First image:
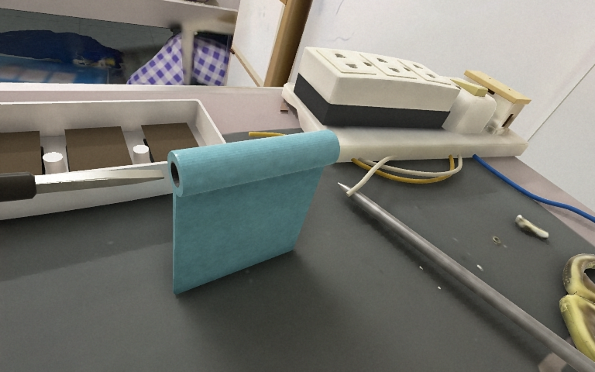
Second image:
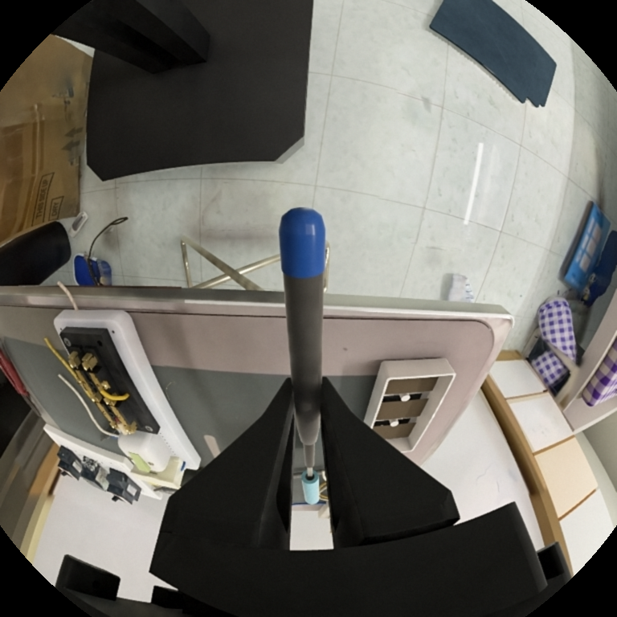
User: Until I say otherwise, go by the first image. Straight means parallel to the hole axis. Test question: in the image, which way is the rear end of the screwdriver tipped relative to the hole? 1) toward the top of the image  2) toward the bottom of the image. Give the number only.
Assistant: 1
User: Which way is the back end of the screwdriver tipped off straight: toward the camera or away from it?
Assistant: The back end is tipped toward the camera.
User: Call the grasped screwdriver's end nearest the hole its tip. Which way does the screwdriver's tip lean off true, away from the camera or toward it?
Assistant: Away
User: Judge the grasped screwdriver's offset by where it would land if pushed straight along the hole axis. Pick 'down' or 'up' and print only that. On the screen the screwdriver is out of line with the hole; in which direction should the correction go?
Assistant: down
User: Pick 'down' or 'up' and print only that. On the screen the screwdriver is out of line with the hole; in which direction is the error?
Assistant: up
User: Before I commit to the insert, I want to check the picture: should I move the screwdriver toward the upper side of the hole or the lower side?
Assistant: Move it toward the lower side in the picture.
